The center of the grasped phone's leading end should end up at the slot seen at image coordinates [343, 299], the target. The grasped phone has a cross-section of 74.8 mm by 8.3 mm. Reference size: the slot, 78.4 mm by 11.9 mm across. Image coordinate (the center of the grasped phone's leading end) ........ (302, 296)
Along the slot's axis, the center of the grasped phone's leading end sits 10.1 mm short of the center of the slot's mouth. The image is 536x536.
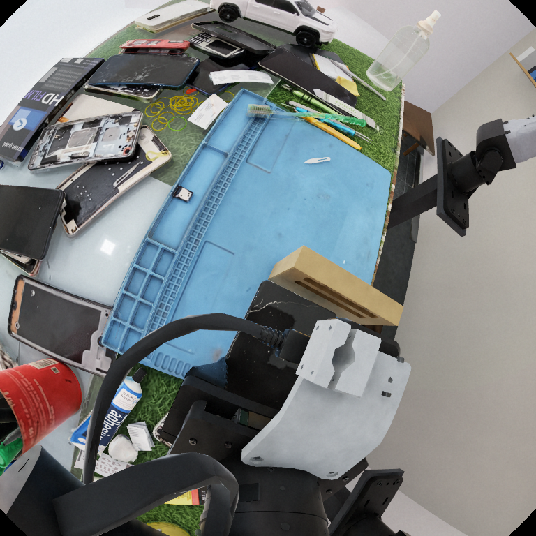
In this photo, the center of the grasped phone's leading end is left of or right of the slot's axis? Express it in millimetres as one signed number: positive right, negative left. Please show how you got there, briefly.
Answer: Leading end at (302, 296), slot at (343, 299)
Gap along the axis ≈ 10.1 mm
Pushed straight in, it lands at (306, 286)
Its miss has a component of 39.0 px left
Scale that way ≈ 1.16 px/mm
Offset = 39.0 / 1.16 = 33.6 mm
Final answer: -33.6
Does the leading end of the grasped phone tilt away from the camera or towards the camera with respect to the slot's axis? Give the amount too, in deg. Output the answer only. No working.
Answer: towards, 4 degrees
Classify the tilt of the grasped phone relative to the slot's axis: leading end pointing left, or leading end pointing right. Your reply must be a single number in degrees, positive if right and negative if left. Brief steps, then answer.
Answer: Leading end at (302, 296)
50 mm back along its center line: (277, 349)
If it were straight, that would be at (277, 350)
The difference has a component of 0.5 px left
At about 1.18 px/mm, that's 0.5 / 1.18 = 0.4 mm
Its rear end leans asin(0.4 / 50) = 0° that way
Final answer: 0
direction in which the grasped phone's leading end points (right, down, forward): [0.43, -0.89, 0.18]
